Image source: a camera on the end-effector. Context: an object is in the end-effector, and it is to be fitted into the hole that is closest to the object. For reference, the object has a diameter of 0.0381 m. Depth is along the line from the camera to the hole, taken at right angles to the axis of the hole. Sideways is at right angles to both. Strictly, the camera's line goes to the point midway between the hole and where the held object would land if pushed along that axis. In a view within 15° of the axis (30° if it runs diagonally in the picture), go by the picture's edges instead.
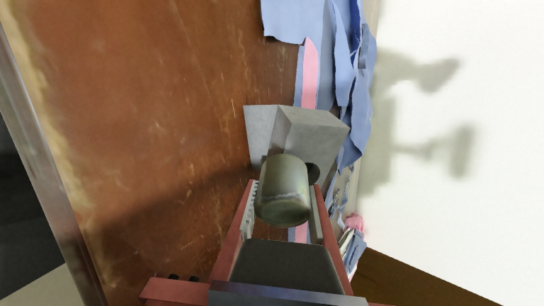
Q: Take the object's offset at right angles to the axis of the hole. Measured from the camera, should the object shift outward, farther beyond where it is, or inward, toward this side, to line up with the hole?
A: Outward
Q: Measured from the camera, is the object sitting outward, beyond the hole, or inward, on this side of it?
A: Inward
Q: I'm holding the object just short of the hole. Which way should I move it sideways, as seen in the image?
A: Right.
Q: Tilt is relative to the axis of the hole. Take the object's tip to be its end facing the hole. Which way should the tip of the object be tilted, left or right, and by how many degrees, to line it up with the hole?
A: Left, 18 degrees
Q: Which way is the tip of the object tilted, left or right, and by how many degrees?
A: Right, 18 degrees
